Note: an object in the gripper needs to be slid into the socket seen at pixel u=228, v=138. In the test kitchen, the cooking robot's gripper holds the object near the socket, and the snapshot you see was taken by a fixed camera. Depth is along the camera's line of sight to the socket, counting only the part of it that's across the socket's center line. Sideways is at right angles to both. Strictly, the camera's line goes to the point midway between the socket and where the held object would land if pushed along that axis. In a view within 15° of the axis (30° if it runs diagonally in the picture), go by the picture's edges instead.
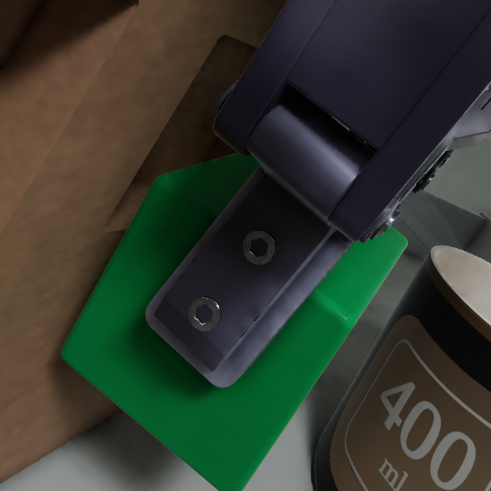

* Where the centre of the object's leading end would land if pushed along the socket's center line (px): (168, 222)

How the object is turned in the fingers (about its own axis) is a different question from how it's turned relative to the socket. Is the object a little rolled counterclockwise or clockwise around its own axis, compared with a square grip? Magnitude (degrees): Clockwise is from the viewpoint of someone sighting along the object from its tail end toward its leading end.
Counterclockwise, 6.9 deg
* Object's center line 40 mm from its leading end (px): (304, 326)

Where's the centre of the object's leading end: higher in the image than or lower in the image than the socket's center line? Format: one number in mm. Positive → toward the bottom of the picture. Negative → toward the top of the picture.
+24.9

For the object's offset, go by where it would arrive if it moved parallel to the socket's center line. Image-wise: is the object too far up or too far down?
Too far down

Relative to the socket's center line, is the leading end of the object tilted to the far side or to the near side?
Near side

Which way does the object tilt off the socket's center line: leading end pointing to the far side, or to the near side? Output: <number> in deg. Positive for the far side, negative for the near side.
-6.1

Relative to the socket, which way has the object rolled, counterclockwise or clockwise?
Counterclockwise

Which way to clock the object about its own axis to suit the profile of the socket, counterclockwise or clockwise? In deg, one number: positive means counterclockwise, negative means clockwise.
-8.5
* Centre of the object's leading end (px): (180, 231)
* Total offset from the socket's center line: 25.8 mm
